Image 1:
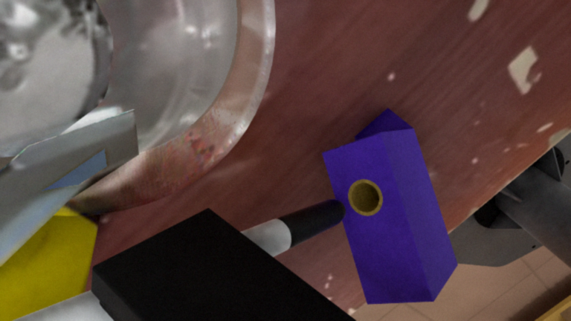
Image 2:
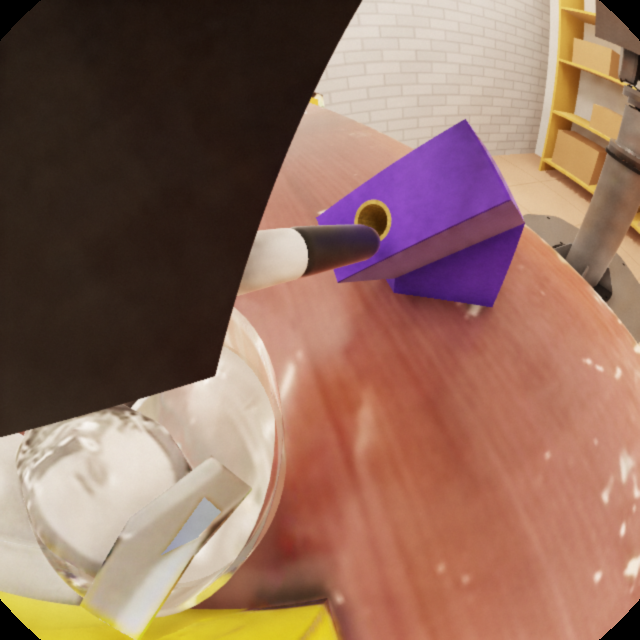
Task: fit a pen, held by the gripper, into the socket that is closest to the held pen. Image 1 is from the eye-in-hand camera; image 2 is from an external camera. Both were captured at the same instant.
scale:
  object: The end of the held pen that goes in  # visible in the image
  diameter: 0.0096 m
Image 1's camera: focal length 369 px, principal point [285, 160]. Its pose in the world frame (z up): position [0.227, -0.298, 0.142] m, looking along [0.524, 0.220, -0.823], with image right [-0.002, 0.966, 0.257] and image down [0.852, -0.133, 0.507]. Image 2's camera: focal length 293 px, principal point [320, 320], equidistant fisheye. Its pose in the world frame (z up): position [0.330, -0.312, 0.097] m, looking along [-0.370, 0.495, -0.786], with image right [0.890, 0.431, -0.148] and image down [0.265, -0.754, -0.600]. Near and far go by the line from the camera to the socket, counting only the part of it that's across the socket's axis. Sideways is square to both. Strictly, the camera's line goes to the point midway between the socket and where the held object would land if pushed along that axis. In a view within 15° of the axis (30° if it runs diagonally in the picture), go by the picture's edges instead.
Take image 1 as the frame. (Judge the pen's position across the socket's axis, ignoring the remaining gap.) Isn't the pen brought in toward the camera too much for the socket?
No
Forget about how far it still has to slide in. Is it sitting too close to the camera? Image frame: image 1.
No
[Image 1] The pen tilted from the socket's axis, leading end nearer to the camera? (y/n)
Yes
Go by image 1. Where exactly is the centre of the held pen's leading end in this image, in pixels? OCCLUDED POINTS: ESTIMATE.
[338, 209]
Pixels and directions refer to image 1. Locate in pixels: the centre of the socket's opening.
[364, 197]
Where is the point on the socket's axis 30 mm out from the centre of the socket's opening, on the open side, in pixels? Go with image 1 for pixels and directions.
[321, 216]
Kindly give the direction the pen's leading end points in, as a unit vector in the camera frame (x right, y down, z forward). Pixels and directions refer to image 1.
[0.69, -0.17, 0.70]
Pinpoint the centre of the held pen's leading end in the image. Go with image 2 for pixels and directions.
[369, 241]
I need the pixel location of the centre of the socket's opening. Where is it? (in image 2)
[372, 221]
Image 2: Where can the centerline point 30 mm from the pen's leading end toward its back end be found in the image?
[285, 254]
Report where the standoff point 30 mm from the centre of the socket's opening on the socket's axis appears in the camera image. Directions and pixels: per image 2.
[291, 208]
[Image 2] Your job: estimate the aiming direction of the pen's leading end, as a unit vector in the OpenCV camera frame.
[0.64, -0.29, 0.72]
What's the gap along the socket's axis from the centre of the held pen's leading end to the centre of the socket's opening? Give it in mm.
7 mm
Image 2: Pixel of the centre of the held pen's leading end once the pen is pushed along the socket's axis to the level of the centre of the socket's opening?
[383, 243]
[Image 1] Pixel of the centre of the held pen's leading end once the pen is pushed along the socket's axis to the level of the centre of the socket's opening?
[347, 205]
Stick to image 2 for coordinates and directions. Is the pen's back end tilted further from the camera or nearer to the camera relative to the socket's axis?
Nearer
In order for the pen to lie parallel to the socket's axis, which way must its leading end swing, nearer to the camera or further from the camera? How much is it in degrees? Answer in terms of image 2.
Nearer, 6°
